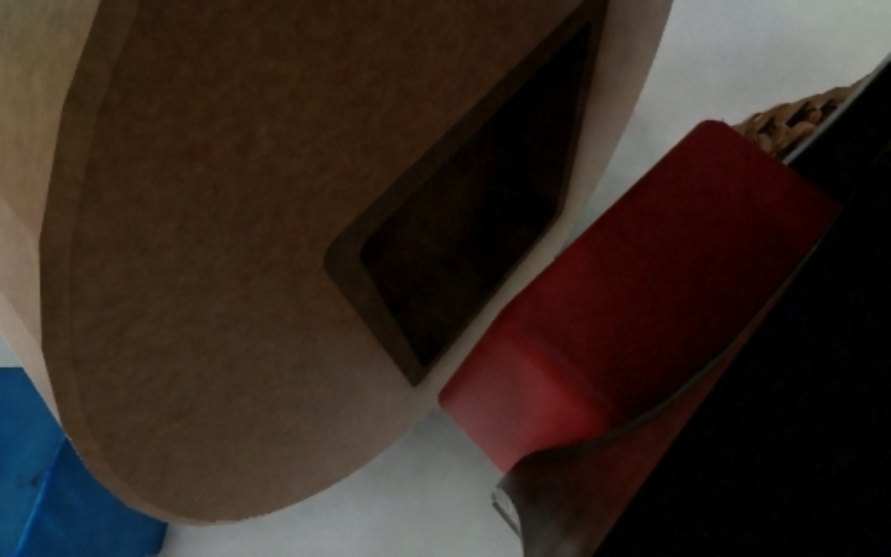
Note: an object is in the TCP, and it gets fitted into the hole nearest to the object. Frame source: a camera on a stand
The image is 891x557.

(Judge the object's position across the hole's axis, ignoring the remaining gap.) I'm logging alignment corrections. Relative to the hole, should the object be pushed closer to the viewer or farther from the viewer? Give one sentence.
It should be pushed farther from the viewer.
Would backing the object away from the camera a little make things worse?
No
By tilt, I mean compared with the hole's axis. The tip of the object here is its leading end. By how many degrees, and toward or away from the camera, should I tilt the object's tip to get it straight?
8 degrees, away from the camera.
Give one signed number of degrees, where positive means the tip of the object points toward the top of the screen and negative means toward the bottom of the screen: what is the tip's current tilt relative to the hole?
11
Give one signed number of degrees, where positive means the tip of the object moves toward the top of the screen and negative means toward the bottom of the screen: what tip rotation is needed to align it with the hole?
-11
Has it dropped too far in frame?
Yes
